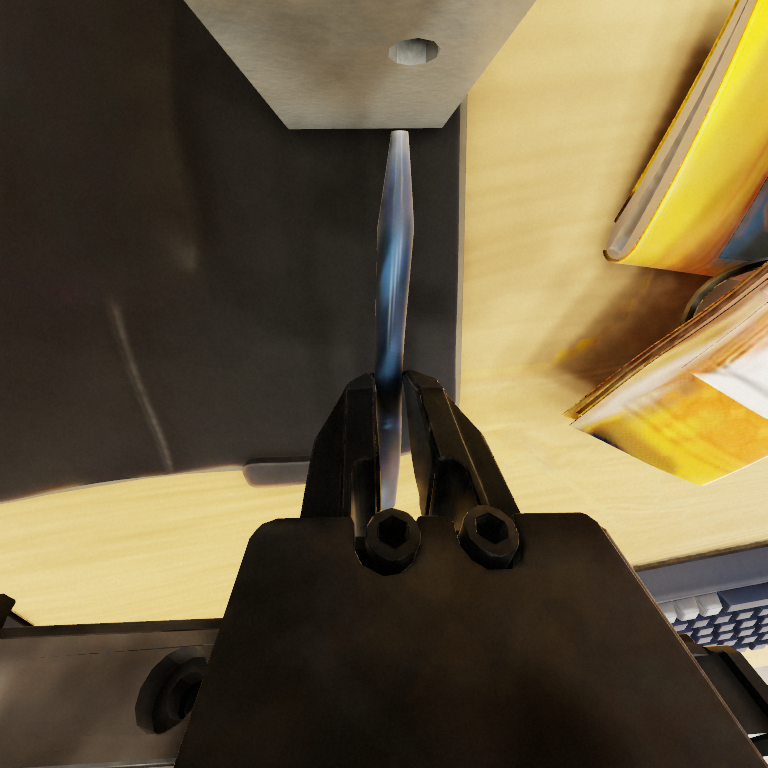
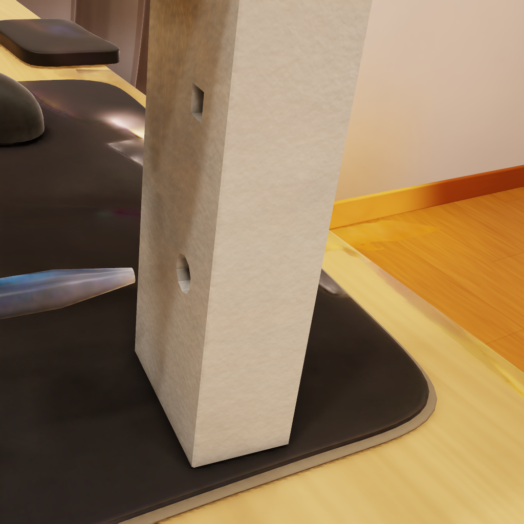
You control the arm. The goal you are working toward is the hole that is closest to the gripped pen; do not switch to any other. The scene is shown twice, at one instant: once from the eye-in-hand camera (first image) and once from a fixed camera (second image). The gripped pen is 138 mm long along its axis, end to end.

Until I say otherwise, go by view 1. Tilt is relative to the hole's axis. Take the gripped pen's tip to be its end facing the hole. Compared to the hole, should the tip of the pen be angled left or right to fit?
Left.

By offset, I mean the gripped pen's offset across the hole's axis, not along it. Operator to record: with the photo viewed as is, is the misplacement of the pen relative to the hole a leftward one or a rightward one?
Leftward

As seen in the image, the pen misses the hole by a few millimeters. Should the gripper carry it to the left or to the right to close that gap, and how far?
To the right, 2.9 mm

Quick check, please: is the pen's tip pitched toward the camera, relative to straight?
Yes
